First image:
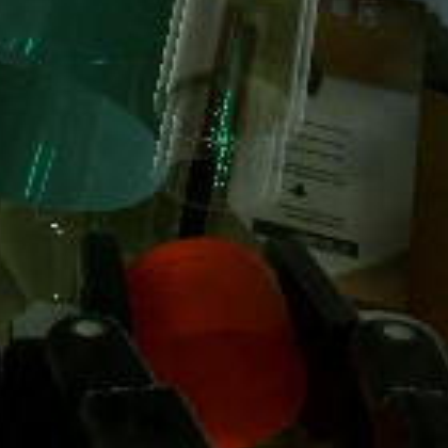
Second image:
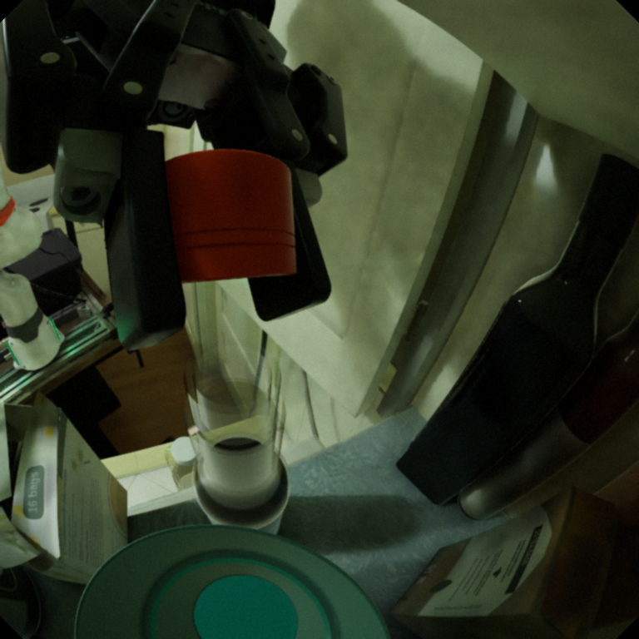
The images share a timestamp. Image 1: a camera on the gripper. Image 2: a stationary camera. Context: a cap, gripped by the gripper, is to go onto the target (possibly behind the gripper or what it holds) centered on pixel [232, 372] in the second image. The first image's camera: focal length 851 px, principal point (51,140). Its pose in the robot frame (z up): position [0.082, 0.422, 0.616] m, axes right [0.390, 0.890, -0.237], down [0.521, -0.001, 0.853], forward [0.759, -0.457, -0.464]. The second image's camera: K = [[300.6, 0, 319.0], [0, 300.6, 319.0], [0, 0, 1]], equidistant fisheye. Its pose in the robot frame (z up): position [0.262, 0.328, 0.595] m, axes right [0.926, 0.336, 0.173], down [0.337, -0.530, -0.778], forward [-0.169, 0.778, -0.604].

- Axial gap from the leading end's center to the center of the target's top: 0.0267 m
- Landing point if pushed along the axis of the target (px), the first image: (215,177)
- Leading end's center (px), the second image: (221,279)
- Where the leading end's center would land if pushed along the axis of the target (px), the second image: (225,366)
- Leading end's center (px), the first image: (194,301)
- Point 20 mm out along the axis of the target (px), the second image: (230,311)
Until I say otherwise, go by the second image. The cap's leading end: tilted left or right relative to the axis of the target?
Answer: Right
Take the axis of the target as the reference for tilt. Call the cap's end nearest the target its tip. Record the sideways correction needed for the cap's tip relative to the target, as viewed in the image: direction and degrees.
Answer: Left, 4°
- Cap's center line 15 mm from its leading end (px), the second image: (219,209)
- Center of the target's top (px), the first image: (214,184)
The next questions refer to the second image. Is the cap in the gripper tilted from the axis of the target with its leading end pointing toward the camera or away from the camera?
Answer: Toward
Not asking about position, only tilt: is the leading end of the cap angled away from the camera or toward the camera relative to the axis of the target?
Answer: Toward
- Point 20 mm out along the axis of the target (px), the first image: (199,274)
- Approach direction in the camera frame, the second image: [-0.17, 0.78, 0.60]
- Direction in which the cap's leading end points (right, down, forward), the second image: [0.05, 0.99, 0.15]
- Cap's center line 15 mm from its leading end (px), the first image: (207,362)
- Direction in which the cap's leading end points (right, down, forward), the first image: [-0.01, -0.54, 0.84]
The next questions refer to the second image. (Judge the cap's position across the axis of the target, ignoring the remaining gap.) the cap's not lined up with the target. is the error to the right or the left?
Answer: to the left
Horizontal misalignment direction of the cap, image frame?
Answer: left
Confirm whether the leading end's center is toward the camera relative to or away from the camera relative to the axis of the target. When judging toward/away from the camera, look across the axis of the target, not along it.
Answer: Away
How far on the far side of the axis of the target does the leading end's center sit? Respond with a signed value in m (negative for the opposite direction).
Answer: 0.0023
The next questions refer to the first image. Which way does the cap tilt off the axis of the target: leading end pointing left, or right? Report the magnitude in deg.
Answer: 15° left
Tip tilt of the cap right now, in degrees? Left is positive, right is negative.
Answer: +15°
